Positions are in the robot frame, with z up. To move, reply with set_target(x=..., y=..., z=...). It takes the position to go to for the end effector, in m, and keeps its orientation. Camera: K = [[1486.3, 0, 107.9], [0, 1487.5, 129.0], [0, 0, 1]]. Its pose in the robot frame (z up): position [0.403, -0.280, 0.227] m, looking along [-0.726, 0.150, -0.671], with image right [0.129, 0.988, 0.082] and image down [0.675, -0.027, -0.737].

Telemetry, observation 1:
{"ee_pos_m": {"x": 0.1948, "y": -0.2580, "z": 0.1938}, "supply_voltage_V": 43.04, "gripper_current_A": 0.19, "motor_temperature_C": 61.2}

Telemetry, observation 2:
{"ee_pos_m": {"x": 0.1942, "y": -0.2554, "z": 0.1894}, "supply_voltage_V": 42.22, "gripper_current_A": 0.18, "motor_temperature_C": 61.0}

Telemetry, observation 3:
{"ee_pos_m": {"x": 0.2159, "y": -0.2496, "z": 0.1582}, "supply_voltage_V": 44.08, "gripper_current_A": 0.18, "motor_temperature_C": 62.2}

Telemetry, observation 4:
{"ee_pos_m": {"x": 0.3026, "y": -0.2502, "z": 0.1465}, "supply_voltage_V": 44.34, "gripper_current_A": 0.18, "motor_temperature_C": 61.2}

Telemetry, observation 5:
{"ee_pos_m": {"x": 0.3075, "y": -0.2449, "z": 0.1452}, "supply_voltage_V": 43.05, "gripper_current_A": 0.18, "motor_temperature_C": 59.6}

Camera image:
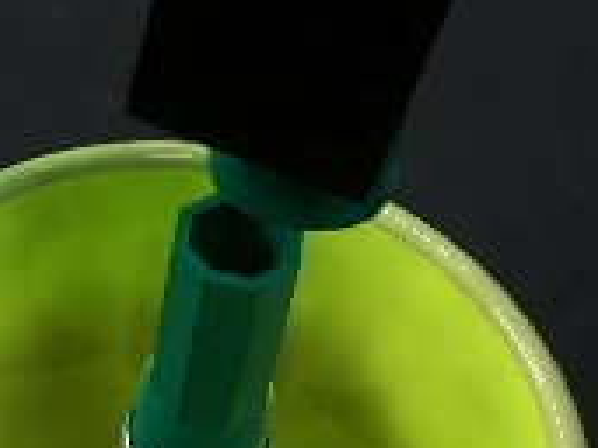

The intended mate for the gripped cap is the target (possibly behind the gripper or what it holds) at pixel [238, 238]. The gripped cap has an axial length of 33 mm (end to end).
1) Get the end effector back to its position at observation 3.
set_target(x=0.2159, y=-0.2496, z=0.1582)
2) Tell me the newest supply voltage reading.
43.05 V
